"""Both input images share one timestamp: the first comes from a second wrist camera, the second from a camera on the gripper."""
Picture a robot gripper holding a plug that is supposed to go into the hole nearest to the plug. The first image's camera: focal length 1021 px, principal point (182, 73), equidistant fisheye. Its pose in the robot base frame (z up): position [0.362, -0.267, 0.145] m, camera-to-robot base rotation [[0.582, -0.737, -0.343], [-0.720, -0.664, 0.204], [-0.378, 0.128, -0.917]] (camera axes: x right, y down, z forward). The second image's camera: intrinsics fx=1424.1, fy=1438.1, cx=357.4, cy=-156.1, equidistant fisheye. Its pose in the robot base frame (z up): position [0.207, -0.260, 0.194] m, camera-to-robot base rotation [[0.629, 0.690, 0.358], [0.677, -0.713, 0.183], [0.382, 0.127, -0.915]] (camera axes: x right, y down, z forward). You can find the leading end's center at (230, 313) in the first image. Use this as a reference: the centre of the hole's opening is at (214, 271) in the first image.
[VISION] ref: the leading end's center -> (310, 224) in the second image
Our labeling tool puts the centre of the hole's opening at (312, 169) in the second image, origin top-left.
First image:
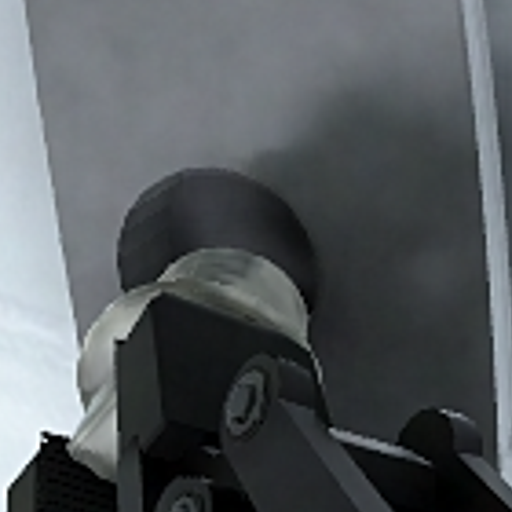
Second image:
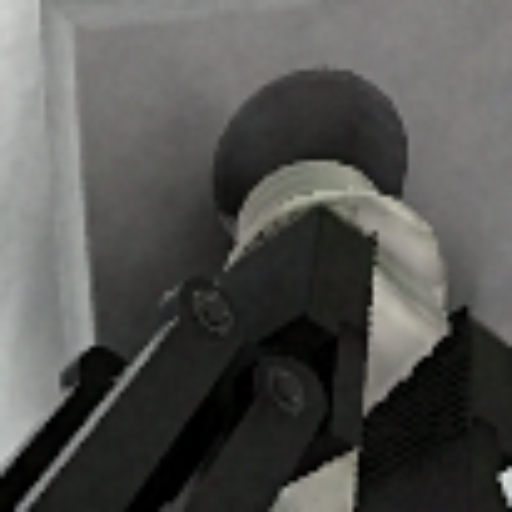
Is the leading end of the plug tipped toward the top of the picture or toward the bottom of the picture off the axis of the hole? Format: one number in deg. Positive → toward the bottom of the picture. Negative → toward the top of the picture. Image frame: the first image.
-10
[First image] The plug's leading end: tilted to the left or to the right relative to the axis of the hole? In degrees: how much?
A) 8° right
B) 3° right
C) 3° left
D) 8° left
D
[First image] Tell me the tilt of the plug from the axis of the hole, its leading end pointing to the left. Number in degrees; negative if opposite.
8
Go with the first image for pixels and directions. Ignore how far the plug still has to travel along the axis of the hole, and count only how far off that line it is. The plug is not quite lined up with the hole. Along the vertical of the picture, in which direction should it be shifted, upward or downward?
Upward
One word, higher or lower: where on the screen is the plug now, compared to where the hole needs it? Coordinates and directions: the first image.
lower
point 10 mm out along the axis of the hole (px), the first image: (185, 296)
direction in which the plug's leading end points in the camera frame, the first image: [0.24, -0.30, 0.92]
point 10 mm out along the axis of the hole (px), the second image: (340, 195)
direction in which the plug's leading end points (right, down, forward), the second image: [-0.20, -0.25, 0.95]
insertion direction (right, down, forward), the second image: [-0.38, -0.13, 0.92]
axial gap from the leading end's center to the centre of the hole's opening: 7.5 mm
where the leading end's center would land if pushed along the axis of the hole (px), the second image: (290, 203)
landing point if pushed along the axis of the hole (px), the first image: (249, 294)
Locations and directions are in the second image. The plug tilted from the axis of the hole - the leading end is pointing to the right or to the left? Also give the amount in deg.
11° right
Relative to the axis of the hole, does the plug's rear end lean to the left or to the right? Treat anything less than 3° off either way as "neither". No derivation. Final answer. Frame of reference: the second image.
left
